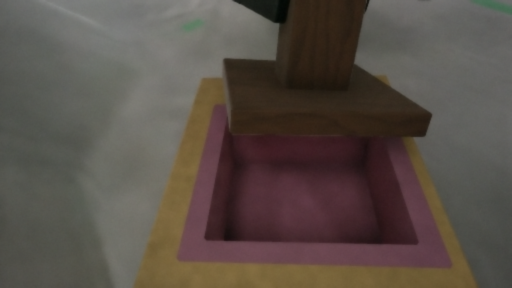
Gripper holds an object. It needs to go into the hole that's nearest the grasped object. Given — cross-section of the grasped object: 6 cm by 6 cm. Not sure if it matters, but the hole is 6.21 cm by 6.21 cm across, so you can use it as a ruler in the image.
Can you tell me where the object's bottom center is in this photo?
x=306, y=101
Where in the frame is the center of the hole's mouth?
x=303, y=165
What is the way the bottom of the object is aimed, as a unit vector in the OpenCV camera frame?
[-0.07, 0.89, 0.45]
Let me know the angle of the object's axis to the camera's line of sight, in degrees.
71°
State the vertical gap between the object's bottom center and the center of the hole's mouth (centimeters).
1.4 cm
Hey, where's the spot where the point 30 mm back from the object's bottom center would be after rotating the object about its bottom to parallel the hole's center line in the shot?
x=311, y=22
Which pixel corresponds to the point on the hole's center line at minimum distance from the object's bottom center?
x=305, y=135
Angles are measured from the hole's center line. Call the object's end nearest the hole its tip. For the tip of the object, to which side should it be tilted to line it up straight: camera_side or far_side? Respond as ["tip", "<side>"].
["tip", "far_side"]
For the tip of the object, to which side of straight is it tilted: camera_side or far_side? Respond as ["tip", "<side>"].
["tip", "camera_side"]
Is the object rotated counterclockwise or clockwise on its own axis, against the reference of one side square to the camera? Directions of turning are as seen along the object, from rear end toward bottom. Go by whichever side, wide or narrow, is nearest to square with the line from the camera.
counterclockwise
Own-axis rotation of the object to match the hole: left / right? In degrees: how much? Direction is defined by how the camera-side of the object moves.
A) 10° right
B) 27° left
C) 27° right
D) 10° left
D
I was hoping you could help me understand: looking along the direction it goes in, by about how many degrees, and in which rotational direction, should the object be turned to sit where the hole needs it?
10° clockwise
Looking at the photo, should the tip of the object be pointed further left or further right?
It should be pointed further right.
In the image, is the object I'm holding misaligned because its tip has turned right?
No
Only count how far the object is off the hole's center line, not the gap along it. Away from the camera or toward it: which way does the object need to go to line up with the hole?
toward
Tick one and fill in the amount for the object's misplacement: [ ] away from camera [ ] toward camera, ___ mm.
Away from camera, 19 mm
